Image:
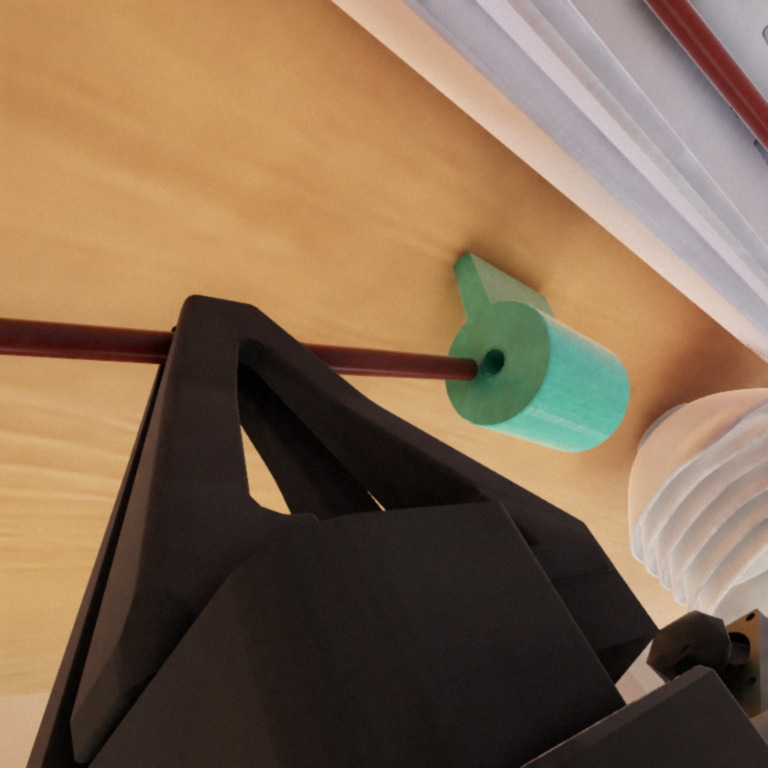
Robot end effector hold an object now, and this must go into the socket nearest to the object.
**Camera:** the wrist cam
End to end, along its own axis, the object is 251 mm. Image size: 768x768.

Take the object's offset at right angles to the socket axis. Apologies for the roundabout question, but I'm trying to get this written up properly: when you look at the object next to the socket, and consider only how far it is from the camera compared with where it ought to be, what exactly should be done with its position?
Move it closer to the camera
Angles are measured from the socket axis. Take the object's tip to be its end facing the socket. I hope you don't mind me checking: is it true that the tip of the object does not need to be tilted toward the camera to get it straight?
No
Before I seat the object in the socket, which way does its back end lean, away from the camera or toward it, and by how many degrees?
Toward the camera, by 6 degrees.
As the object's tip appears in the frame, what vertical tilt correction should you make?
Tip tilted down
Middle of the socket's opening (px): (493, 362)
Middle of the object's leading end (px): (468, 369)
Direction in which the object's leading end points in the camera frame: [0.73, 0.03, 0.69]
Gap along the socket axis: 1.8 mm
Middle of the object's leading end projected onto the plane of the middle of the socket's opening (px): (472, 371)
